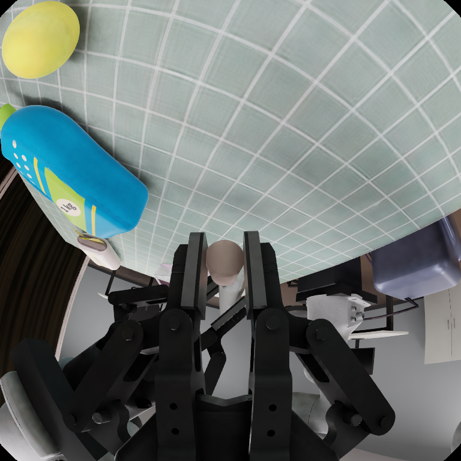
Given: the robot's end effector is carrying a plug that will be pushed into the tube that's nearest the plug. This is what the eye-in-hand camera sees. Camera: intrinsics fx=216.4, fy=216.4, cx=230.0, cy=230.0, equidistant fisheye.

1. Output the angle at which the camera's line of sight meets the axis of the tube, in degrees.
16°
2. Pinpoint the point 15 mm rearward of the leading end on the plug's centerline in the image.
[224, 265]
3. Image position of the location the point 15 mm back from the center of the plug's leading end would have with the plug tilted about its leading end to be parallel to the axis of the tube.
[223, 265]
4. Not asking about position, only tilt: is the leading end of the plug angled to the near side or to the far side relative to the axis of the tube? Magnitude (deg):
0°
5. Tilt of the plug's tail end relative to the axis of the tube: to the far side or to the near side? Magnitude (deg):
0°
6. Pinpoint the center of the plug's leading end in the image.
[223, 273]
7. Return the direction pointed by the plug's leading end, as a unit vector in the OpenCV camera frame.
[-0.05, 0.47, 0.88]
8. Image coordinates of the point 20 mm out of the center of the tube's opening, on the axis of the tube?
[235, 267]
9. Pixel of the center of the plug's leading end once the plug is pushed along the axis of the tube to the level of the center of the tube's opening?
[223, 275]
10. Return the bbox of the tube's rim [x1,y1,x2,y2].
[219, 264, 246, 290]
